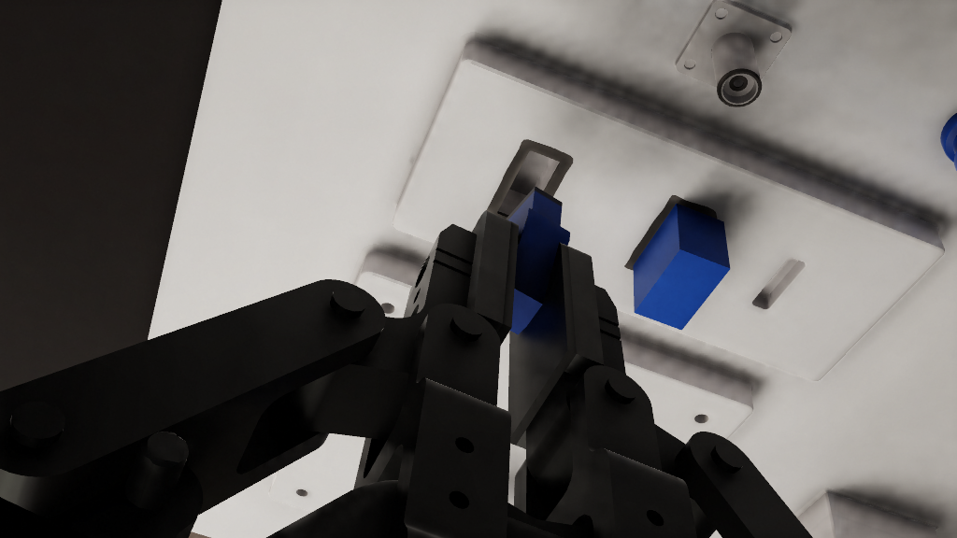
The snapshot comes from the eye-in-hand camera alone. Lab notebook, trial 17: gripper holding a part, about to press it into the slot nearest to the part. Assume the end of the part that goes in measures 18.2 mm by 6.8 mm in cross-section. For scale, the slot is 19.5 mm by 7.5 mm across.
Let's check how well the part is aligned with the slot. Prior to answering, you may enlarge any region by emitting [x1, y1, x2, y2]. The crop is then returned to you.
[390, 70, 660, 340]
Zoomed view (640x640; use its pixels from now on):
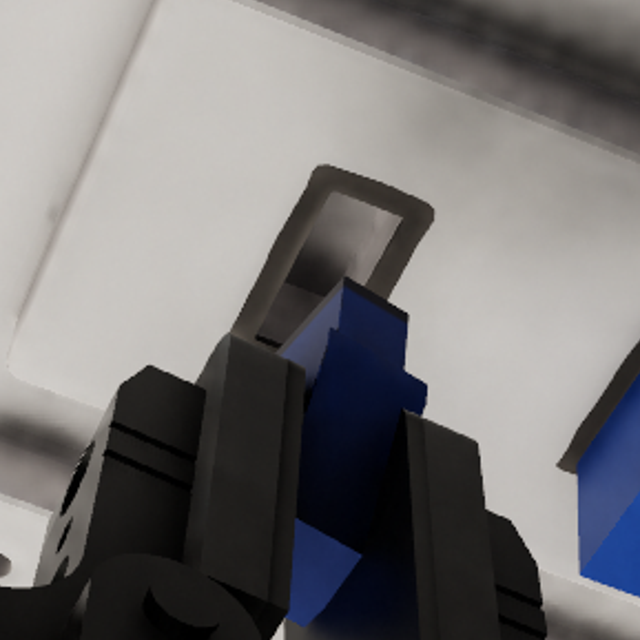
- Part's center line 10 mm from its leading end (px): (307, 435)
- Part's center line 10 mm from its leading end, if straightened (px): (308, 435)
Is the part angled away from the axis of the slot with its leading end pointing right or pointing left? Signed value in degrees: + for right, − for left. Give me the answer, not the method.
+1
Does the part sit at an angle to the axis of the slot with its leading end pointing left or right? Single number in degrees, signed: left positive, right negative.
-1
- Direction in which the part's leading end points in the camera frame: [0.12, -0.66, 0.74]
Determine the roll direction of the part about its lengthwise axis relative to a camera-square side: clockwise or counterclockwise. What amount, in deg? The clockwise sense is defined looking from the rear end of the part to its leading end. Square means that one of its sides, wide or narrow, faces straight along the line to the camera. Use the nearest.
28° clockwise
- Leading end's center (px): (317, 361)
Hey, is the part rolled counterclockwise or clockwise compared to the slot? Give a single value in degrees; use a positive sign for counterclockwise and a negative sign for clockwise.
-11
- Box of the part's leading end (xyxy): [228, 275, 410, 441]
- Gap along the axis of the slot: 18 mm
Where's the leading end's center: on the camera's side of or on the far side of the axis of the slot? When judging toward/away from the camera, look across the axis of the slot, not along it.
Camera's side
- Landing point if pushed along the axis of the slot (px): (331, 237)
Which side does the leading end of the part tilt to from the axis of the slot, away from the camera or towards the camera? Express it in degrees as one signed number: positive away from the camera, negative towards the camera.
0
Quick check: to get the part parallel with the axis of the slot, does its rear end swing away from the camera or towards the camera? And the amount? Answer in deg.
0°
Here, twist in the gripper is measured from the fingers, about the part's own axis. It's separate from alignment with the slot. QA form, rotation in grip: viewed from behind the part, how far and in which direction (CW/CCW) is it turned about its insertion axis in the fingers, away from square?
8° CW
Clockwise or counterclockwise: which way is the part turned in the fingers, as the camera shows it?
clockwise
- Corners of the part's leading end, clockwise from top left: (344, 275), (410, 314), (291, 441), (228, 405)
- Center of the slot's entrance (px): (327, 280)
